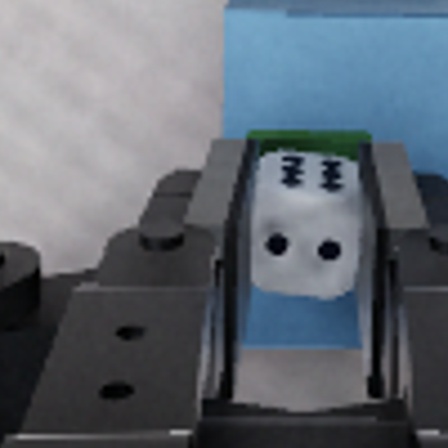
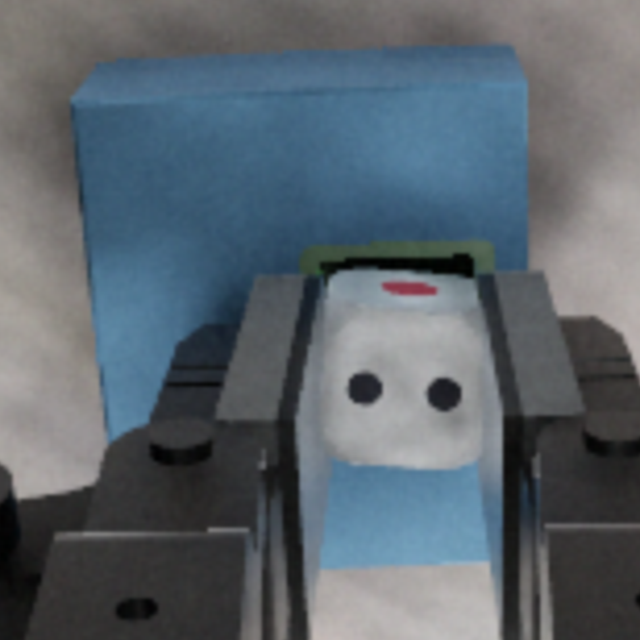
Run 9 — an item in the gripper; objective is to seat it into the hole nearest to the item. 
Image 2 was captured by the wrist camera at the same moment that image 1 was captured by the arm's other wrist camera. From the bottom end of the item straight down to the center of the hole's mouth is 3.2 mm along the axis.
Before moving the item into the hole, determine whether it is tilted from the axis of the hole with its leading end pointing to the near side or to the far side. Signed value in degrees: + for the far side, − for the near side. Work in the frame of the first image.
-6

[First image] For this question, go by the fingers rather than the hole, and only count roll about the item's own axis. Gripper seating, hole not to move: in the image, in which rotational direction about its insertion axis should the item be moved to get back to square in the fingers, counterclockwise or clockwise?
Counterclockwise

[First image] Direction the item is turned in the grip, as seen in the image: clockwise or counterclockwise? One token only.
clockwise

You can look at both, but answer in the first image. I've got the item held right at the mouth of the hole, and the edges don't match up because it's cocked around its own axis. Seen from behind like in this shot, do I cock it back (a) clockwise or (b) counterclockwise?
b

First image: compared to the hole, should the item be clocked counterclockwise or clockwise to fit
counterclockwise
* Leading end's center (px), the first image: x=306, y=199
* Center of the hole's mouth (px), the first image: x=307, y=192
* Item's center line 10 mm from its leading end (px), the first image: x=304, y=229
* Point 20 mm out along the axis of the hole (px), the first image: x=304, y=242
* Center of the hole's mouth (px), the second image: x=400, y=332
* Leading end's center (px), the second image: x=402, y=344
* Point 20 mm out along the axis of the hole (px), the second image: x=404, y=413
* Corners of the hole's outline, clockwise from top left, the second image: x=316, y=260, x=479, y=254, x=481, y=401, x=325, y=407
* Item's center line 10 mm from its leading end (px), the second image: x=403, y=374
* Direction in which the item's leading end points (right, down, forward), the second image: [-0.04, -0.27, 0.96]
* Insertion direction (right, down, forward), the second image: [-0.05, -0.36, 0.93]
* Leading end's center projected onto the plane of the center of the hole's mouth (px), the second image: x=401, y=332
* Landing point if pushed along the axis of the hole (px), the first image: x=307, y=192
